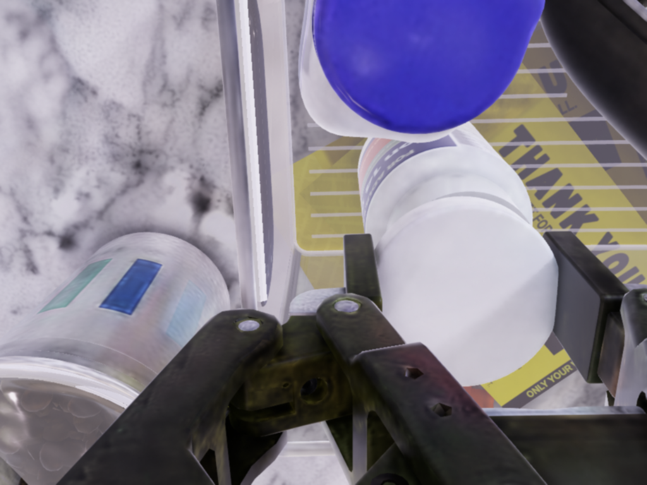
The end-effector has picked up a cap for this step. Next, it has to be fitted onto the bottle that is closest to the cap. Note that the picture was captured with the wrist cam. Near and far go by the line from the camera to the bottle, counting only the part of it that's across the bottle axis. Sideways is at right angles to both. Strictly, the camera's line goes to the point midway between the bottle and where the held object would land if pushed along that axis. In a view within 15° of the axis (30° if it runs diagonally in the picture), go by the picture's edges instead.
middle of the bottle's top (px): [463, 261]
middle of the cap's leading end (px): [456, 285]
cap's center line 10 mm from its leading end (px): [464, 299]
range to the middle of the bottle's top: 18.6 cm
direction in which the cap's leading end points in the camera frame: [0.02, -0.27, 0.96]
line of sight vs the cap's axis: 22°
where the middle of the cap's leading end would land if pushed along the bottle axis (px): [446, 258]
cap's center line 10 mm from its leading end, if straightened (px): [463, 304]
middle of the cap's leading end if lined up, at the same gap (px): [475, 287]
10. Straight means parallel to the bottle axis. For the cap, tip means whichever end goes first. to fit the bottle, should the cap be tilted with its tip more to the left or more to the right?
right
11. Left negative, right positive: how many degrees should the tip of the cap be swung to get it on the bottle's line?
3°
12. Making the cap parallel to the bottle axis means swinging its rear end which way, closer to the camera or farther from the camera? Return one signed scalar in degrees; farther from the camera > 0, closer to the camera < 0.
+7
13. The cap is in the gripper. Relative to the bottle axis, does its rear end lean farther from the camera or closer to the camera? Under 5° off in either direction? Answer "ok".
closer
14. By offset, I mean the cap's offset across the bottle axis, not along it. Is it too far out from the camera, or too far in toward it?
Too far in toward the camera, 2.6 mm.
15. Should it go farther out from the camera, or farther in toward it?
Farther out from the camera, 2.6 mm.
